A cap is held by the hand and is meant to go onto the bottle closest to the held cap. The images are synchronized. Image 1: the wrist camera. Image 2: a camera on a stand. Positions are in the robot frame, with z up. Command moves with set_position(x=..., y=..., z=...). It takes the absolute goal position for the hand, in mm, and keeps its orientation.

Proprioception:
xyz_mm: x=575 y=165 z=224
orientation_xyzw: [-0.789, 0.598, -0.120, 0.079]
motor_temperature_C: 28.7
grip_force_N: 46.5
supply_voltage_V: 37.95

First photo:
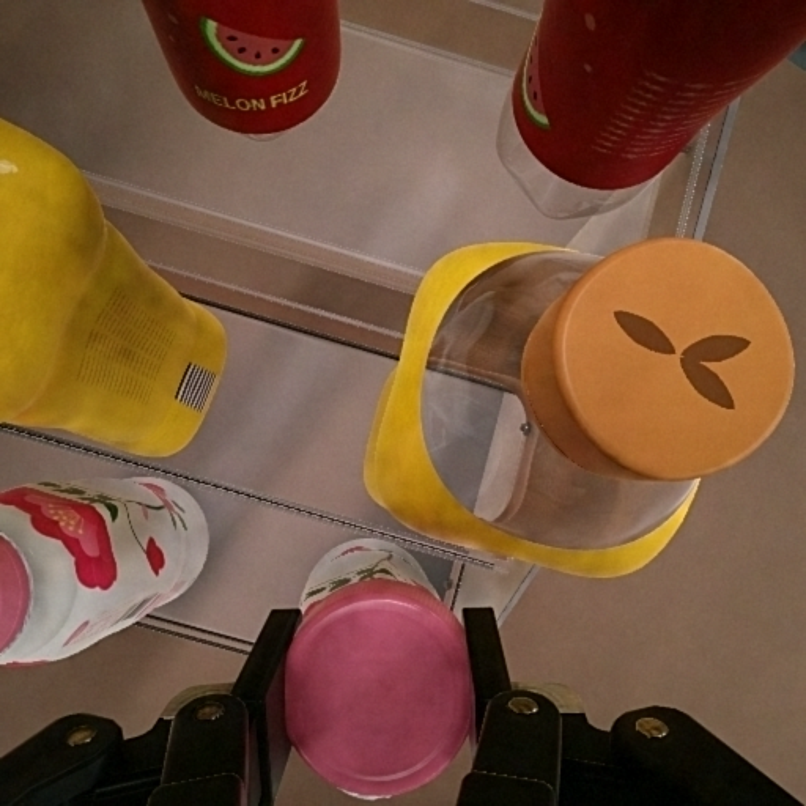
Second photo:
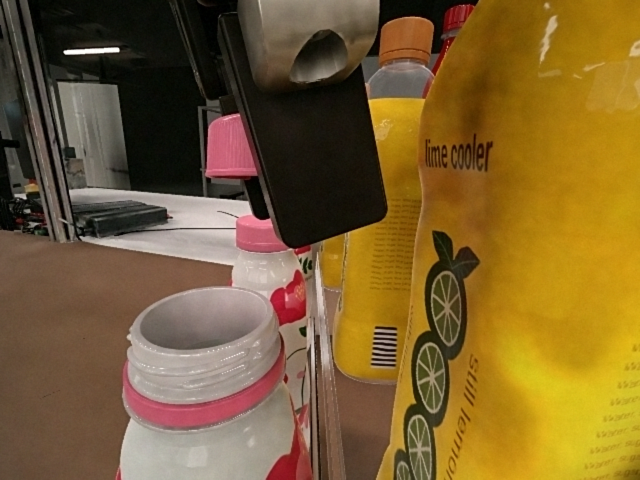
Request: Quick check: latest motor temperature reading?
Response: 28.7 C
